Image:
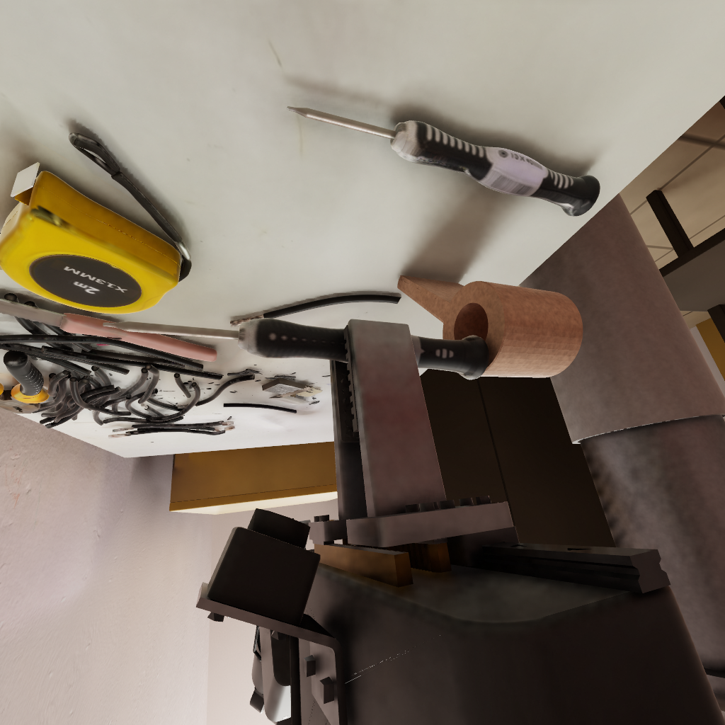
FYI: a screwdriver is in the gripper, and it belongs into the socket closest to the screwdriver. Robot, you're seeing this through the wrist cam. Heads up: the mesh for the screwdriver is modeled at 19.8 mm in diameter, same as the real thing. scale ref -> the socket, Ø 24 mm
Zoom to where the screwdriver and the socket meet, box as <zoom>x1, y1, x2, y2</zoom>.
<zoom>350, 260, 560, 470</zoom>
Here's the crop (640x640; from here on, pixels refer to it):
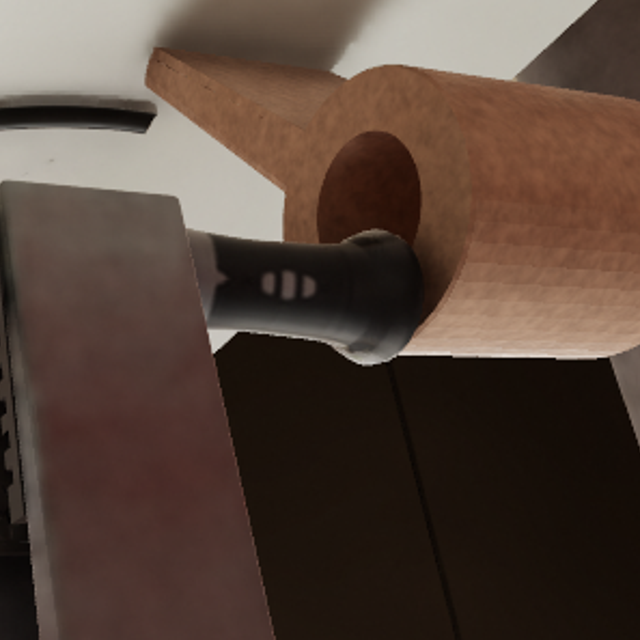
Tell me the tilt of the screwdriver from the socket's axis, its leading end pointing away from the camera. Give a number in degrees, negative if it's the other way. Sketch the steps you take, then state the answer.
If it were straight, the screwdriver would be seen about 50° from end-on
It's seen about 51° from end-on
Its back end leans 51 - 50 = 1° away from the camera, so its leading end points towards the camera
Answer: -1
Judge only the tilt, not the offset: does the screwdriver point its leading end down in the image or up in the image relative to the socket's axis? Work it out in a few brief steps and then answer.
Leading end at [385, 298]
20 mm back along its center line: [269, 287]
If it were straight, that would be at [270, 293]
The difference has a component of 5.8 px up in the image
At about 7.12 px/mm, that's 5.8 / 7.12 = 0.8 mm
Its back end leans asin(0.8 / 20) = 2° that way, so its leading end points down in the image
Answer: down
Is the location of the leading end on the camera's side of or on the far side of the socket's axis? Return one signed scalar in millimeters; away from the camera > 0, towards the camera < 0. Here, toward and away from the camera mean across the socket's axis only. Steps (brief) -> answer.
Leading end at [385, 298], socket at [365, 210]
Gap along the axis ≈ 0.8 mm
Pushed straight in, it lands at [389, 298]
Its miss has a component of 31.4 px towards the camera
Scale that way ≈ 4.43 px/mm
Offset = 31.4 / 4.43 = 7.1 mm
Answer: -7.1
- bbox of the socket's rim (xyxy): [317, 130, 421, 288]
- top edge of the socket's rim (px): [372, 130]
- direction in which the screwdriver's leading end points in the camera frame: [0.93, 0.07, 0.37]
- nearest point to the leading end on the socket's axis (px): [361, 209]
